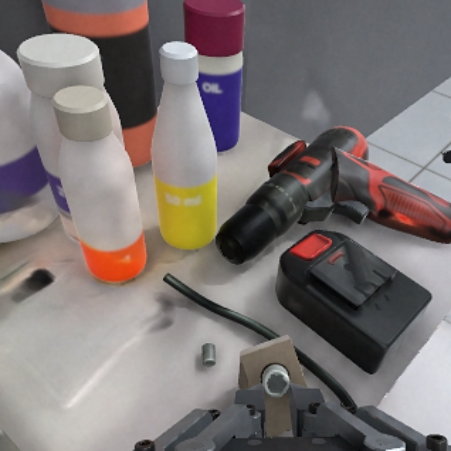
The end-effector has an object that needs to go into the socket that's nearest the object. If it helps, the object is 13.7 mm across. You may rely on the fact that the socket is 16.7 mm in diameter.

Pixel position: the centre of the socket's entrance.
[275, 377]

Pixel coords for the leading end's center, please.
[275, 377]

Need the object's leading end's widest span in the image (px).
26 px

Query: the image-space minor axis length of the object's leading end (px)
25 px

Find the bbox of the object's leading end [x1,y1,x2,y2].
[262, 364, 288, 389]

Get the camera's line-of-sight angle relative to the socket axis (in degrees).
10°

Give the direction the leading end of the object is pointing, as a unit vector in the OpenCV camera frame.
[0.01, -0.06, 1.00]

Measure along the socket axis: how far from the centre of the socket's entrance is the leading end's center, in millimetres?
Can't tell exactly when looking along the axis: about 0 to 26 mm. A side view would settle it.

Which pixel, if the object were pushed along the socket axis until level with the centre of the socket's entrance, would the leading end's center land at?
[274, 374]

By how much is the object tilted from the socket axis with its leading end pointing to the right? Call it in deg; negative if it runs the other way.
1

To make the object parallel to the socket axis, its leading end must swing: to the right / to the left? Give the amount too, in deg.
left, 1°

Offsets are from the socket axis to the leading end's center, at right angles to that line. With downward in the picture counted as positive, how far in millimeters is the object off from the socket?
-1.5 mm

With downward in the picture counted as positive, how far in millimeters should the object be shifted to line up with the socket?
+1.5 mm
